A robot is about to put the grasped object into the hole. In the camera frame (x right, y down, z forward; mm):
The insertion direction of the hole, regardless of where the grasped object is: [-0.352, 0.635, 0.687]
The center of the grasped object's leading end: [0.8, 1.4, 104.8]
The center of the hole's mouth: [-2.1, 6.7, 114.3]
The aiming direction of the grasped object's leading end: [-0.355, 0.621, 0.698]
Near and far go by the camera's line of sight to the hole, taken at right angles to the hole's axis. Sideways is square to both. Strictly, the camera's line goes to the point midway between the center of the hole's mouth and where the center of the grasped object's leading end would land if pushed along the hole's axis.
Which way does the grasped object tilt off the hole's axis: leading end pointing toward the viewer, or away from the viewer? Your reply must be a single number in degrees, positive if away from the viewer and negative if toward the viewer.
+1

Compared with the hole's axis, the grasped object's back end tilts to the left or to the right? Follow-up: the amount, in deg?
right, 1 deg

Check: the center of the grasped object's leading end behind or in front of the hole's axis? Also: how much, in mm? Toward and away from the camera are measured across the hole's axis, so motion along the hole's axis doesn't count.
in front, 2.8 mm
